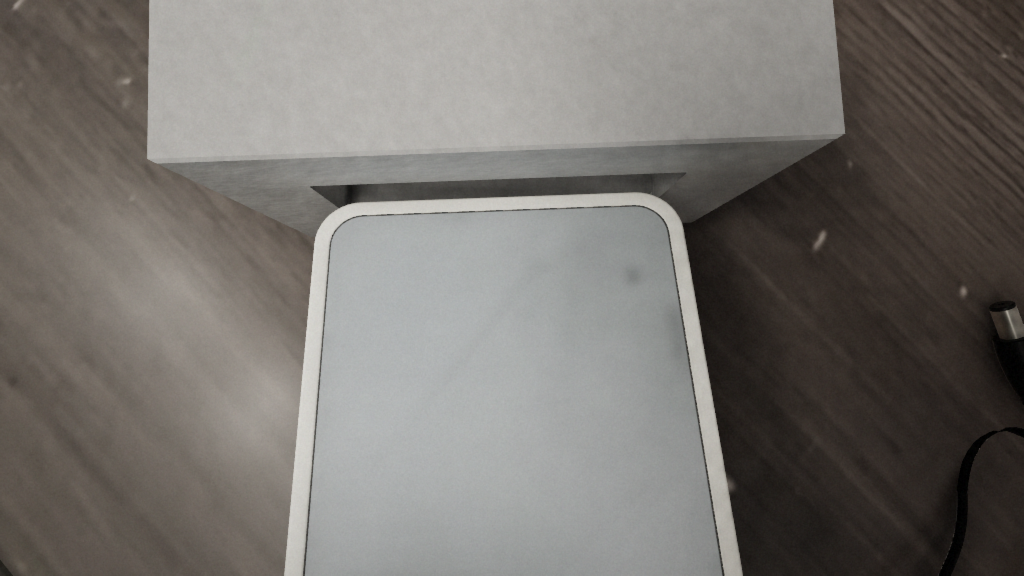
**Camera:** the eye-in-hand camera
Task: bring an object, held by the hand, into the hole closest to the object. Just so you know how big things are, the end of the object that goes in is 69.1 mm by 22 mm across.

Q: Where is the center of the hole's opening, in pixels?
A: (500, 195)
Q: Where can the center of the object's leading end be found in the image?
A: (499, 221)
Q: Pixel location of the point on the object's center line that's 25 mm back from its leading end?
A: (504, 336)
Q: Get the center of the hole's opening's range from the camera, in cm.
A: 11.2 cm
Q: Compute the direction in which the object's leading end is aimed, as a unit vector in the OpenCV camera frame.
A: [-0.04, -0.94, 0.34]
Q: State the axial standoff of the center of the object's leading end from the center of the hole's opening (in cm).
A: 0.5
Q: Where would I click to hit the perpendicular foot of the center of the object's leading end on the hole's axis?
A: (501, 221)
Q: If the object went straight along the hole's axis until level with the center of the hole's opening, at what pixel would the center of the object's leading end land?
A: (498, 195)
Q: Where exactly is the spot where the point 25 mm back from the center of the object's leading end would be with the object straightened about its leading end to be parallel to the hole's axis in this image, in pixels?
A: (504, 340)
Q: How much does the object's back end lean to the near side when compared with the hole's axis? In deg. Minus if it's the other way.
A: +15
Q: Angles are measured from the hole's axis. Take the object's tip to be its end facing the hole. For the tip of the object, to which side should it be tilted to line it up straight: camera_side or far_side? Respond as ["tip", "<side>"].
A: ["tip", "camera_side"]
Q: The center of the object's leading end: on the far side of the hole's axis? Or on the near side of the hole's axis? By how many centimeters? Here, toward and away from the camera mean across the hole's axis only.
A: 0.0 cm
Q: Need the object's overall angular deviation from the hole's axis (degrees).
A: 15
